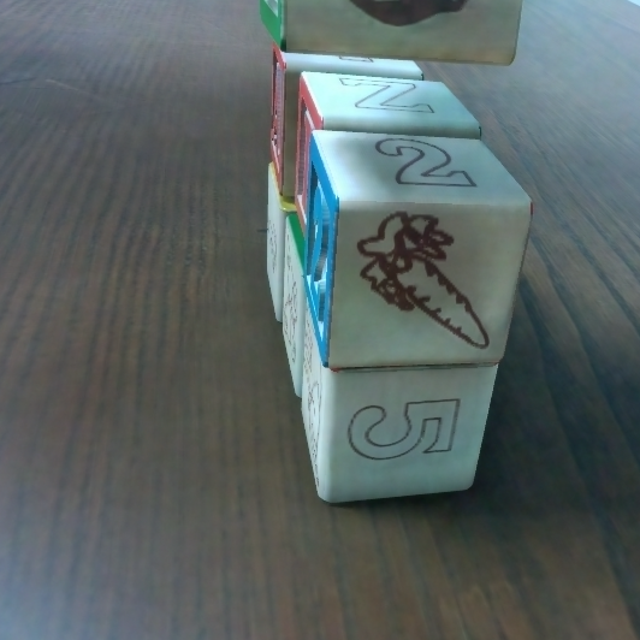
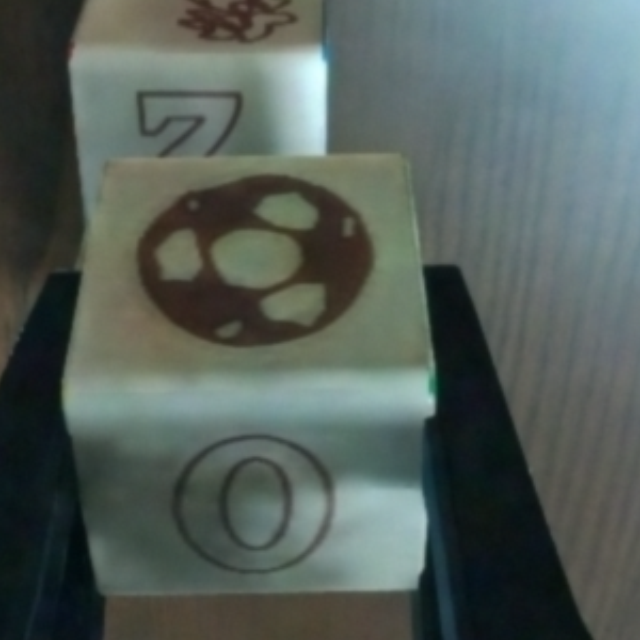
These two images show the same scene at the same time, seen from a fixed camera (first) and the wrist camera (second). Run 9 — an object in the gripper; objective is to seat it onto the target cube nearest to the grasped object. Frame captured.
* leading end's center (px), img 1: [378, 44]
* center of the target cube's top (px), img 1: [417, 161]
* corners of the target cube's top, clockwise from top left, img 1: [309, 125], [481, 135], [537, 202], [333, 195]
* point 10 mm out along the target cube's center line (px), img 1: [425, 98]
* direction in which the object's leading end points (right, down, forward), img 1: [-0.11, 0.87, 0.48]
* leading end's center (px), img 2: [260, 253]
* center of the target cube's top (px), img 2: [201, 157]
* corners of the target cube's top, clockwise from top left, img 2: [64, 52], [329, 55], [324, 252], [84, 249]
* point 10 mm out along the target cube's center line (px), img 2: [193, 210]
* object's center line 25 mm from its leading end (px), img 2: [255, 456]
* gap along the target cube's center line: 17 mm
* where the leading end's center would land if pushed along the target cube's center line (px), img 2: [266, 157]
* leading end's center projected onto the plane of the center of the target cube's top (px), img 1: [368, 159]
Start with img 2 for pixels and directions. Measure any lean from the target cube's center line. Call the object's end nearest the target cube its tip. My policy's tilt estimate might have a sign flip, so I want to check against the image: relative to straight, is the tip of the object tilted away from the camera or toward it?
The tip is tilted toward the camera.
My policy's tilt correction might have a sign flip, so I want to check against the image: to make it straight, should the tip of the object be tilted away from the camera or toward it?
The tip should be tilted away from the camera.
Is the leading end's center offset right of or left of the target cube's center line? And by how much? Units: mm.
right, 8 mm
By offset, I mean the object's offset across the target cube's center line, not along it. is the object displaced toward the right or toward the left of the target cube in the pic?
toward the right
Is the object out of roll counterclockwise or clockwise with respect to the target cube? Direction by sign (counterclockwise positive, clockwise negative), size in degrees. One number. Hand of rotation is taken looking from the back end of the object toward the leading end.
1
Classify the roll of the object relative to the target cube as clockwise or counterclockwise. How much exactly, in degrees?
counterclockwise, 1°
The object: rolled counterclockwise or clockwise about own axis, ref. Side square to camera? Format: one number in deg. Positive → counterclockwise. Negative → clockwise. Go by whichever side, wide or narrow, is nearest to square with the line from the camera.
3
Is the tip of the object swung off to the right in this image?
No.
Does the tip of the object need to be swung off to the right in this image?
Yes.
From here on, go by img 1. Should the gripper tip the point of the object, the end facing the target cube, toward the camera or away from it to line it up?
Away from it
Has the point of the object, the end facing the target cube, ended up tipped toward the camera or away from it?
Toward the camera
